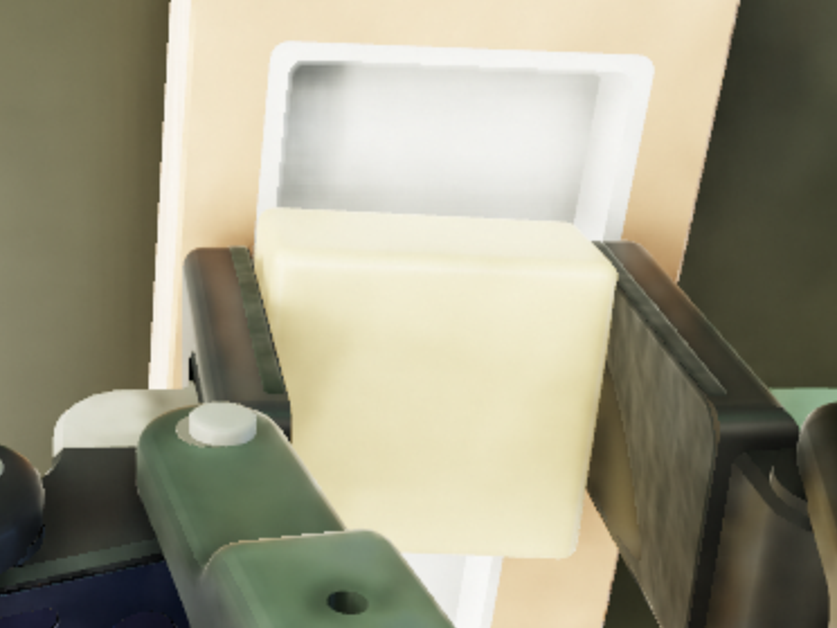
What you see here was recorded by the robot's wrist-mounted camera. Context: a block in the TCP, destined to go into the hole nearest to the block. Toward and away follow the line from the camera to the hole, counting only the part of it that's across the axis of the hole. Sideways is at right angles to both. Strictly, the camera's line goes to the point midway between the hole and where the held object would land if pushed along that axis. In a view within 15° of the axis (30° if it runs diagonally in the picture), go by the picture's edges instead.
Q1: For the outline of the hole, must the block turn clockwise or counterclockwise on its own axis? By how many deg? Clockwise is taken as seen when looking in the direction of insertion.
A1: 1° counterclockwise

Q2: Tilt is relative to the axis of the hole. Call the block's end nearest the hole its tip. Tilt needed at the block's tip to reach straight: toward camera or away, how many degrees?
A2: Toward, 9°

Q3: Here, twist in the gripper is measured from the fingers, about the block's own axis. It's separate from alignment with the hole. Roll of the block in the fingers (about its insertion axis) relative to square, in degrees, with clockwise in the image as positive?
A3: 2°

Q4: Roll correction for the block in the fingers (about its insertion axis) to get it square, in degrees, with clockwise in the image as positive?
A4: -2°

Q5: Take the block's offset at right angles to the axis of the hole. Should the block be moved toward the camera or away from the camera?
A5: toward the camera
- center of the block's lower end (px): (402, 353)
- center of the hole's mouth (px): (442, 216)
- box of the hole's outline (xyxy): [262, 59, 634, 357]
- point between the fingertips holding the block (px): (404, 342)
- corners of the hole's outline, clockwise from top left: (289, 59), (634, 72), (579, 357), (262, 350)
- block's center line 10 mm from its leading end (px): (420, 390)
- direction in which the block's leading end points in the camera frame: [-0.06, -0.34, 0.94]
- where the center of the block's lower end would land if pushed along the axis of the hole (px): (398, 341)
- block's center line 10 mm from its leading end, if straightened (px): (420, 404)
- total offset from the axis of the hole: 14.5 mm
